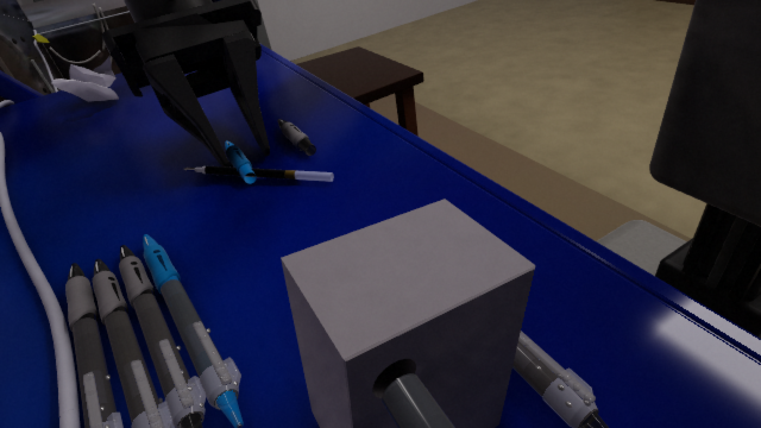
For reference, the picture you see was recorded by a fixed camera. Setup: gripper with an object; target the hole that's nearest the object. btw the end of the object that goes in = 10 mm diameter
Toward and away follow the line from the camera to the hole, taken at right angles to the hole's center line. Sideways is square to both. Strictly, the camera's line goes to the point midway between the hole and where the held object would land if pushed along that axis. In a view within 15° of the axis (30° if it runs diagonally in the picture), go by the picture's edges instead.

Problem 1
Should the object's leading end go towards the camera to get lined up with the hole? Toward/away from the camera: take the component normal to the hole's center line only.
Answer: yes
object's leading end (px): (400, 389)
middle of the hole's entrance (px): (394, 378)
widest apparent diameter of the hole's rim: 52 px
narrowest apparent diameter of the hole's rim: 26 px
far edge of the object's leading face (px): (406, 397)
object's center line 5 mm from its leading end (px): (412, 407)
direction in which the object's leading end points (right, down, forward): [-0.50, -0.49, 0.71]
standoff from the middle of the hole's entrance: 1.6 mm
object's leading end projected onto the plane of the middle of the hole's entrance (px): (396, 384)
